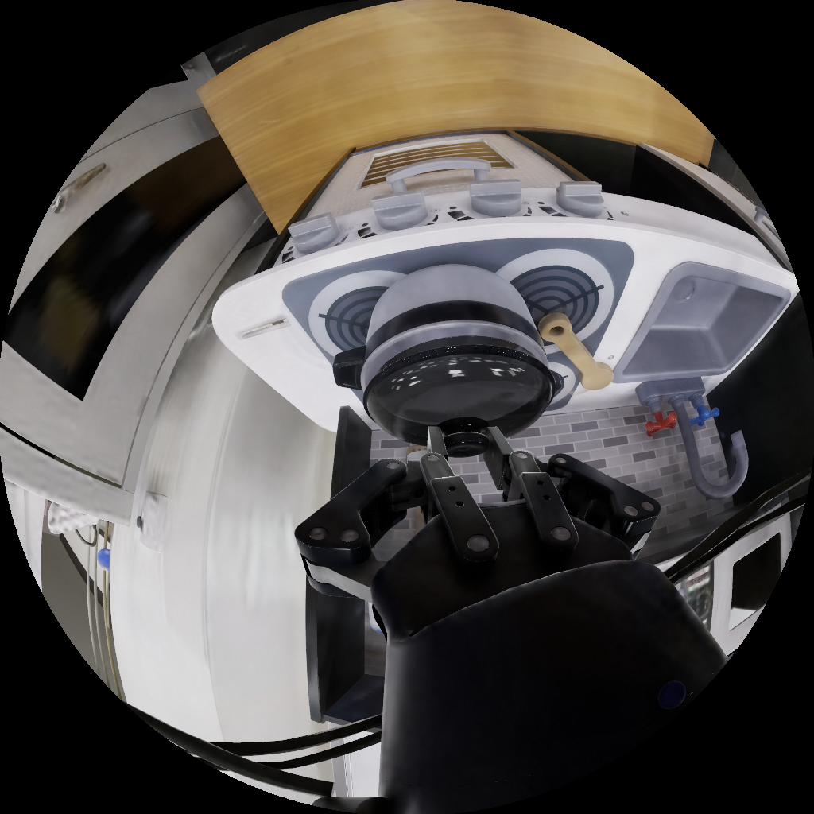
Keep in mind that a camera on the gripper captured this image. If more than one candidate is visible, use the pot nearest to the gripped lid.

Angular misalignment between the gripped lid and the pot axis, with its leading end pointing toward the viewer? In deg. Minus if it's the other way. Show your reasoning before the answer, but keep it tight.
Leading end at [459, 392]
30 mm back along its center line: [462, 436]
If it were straight, that would be at [462, 436]
The difference has a component of 0.1 px toward the viewer
At about 0.58 px/mm, that's 0.1 / 0.58 = 0.2 mm
Its rear end leans asin(0.2 / 30) = 0° that way
Answer: 0
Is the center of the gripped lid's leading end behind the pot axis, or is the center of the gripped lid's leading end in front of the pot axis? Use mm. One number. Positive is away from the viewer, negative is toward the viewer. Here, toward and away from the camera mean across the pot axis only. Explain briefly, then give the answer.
Leading end at [459, 392], pot at [456, 388]
Gap along the axis ≈ 5.0 mm
Pushed straight in, it lands at [458, 385]
Its miss has a component of 2.7 px toward the viewer
Scale that way ≈ 0.77 px/mm
Offset = 2.7 / 0.77 = 3.5 mm
Answer: -3.5
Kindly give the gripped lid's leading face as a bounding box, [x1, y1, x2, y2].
[372, 335, 543, 425]
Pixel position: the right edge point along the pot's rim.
[542, 381]
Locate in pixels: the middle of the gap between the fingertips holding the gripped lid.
[461, 441]
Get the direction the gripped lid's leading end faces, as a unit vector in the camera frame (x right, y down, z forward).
[0.01, -0.89, 0.45]
